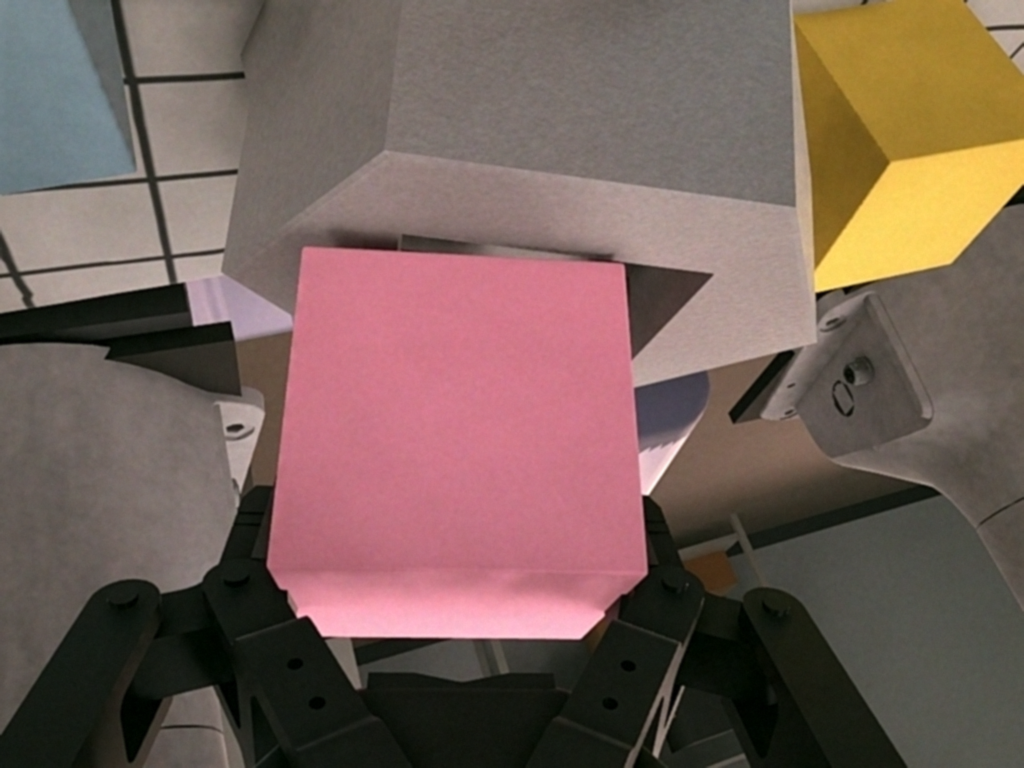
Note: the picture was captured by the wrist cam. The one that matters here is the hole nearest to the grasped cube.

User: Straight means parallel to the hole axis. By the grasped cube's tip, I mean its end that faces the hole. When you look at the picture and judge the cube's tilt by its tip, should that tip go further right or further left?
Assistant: The tip should go further right.

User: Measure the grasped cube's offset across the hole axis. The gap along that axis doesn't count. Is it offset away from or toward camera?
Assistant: Toward

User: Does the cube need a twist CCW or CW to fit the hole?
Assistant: It needs a 3° twist CW.

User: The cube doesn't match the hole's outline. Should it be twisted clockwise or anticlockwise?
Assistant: clockwise

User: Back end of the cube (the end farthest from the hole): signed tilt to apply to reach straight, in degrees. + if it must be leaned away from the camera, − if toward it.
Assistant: 9°

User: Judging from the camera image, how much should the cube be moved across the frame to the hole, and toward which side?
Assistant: 19 mm toward the right
